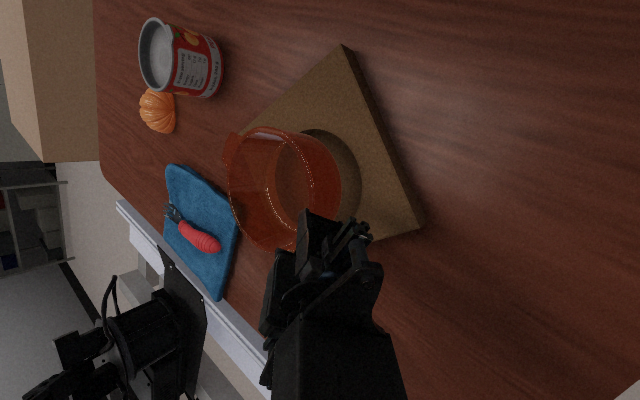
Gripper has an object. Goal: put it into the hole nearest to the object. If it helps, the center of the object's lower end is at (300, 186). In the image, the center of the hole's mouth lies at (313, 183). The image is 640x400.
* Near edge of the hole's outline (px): (360, 173)
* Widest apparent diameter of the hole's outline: 107 px
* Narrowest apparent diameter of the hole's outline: 86 px
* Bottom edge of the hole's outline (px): (324, 235)
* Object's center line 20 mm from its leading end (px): (282, 188)
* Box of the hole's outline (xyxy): [274, 129, 361, 235]
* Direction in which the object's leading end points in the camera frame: [0.60, -0.14, 0.78]
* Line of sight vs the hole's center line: 37 degrees
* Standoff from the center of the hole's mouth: 1.1 cm
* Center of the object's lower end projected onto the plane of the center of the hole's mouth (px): (308, 184)
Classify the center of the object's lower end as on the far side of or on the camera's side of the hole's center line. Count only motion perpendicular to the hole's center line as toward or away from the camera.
Far side
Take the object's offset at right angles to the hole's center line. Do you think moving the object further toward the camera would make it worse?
No
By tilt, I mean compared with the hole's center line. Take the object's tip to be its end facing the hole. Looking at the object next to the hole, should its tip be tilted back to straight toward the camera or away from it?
Its tip should be tilted back away from the camera.
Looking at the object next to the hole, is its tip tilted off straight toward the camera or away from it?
Its tip is tilted off toward the camera.
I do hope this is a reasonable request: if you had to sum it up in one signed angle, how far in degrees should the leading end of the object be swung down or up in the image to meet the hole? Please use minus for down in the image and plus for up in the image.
+2°
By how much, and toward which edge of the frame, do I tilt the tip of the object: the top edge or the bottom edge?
2° toward the top edge
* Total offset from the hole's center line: 0.5 cm
